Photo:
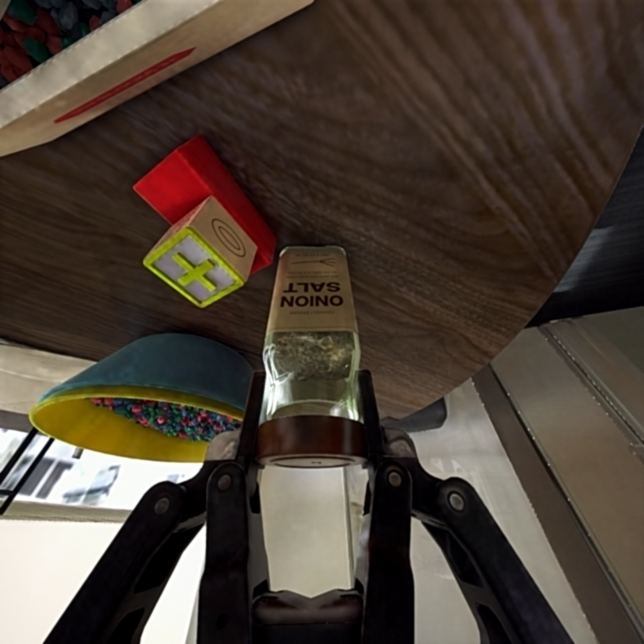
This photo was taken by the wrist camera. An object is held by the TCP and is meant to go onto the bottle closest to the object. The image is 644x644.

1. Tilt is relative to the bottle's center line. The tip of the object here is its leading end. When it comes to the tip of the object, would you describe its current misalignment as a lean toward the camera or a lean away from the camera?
Toward
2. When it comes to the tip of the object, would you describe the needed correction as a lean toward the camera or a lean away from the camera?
Away
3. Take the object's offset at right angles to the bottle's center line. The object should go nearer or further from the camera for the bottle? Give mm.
Nearer, 4 mm.
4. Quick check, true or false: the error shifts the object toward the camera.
False
